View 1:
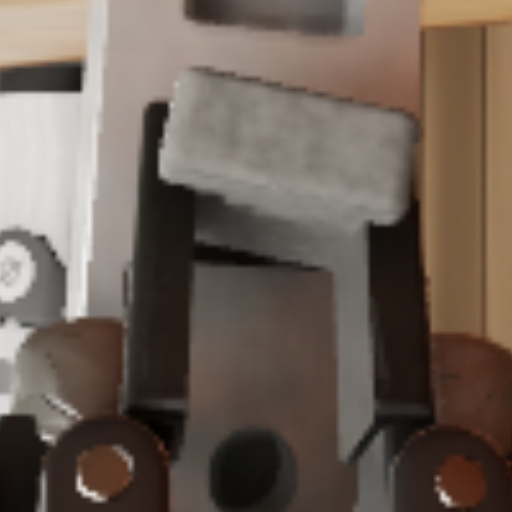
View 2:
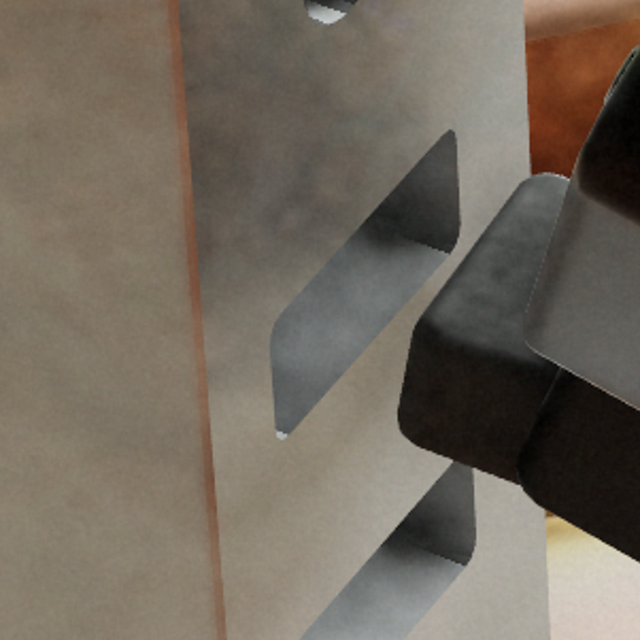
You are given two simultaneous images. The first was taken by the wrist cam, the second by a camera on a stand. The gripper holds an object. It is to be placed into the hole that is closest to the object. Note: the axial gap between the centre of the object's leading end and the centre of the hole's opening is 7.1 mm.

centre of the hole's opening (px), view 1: (265, 221)
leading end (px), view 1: (259, 214)
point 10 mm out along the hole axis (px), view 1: (281, 218)
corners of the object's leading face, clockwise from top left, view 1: (175, 154), (358, 194), (344, 274), (157, 234)
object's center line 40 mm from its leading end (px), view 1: (293, 140)
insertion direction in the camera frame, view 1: [-0.22, 0.19, 0.96]
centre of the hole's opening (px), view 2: (366, 283)
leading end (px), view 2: (458, 298)
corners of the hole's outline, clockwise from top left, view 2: (455, 120), (461, 241), (276, 448), (268, 327)
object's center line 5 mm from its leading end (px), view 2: (514, 318)
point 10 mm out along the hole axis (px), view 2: (471, 322)
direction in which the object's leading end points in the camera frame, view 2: [-0.88, -0.33, 0.33]
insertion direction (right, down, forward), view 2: [-0.81, -0.30, 0.51]
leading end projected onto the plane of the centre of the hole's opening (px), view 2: (384, 270)
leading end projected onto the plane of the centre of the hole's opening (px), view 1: (248, 216)
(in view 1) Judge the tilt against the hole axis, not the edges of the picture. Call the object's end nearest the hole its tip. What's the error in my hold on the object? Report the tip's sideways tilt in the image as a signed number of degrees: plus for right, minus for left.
7.4°
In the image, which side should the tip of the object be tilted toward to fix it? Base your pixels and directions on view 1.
Left
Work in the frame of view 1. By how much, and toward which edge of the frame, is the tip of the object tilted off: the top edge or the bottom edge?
8.5° toward the bottom edge
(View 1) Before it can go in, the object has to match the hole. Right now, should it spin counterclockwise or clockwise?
counterclockwise
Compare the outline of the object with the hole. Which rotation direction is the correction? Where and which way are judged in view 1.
Counterclockwise
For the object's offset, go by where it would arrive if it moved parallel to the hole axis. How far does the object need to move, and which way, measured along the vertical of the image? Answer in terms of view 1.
0.8 mm toward the bottom
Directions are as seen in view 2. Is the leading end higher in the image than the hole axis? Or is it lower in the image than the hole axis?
higher
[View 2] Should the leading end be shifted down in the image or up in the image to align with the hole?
down
